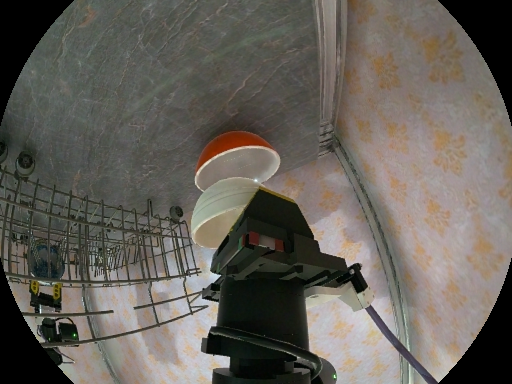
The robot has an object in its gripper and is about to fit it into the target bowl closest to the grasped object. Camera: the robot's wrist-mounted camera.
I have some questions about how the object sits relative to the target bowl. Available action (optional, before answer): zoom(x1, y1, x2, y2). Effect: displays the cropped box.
zoom(120, 120, 310, 310)
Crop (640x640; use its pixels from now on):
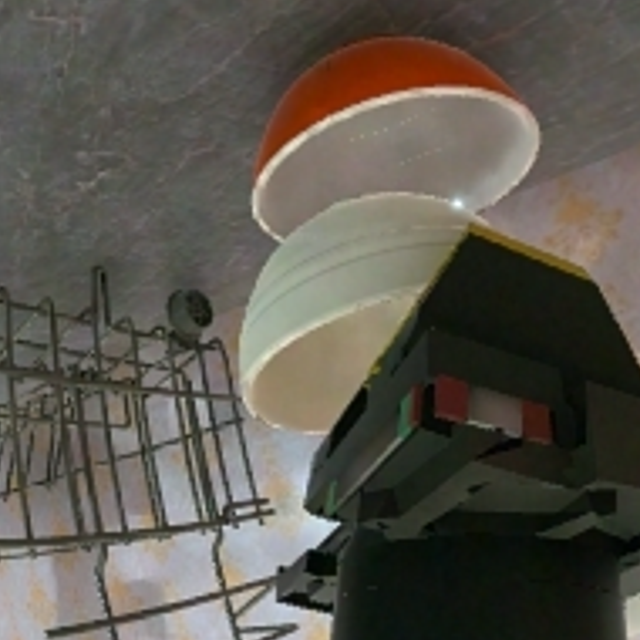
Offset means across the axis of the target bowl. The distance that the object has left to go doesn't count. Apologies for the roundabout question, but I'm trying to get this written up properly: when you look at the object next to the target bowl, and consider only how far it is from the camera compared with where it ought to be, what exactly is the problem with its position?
It's too far from the camera
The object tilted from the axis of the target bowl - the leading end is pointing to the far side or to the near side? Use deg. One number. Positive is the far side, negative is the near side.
11.2
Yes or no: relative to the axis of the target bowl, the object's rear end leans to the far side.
No
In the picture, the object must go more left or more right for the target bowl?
More right
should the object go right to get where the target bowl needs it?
yes
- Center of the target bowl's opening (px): [401, 185]
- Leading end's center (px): [365, 232]
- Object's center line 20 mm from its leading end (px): [376, 273]
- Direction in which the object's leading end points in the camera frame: [-0.29, -0.80, 0.53]
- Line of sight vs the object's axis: 54.5°
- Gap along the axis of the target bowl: 11 mm
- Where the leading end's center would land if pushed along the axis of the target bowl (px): [359, 208]
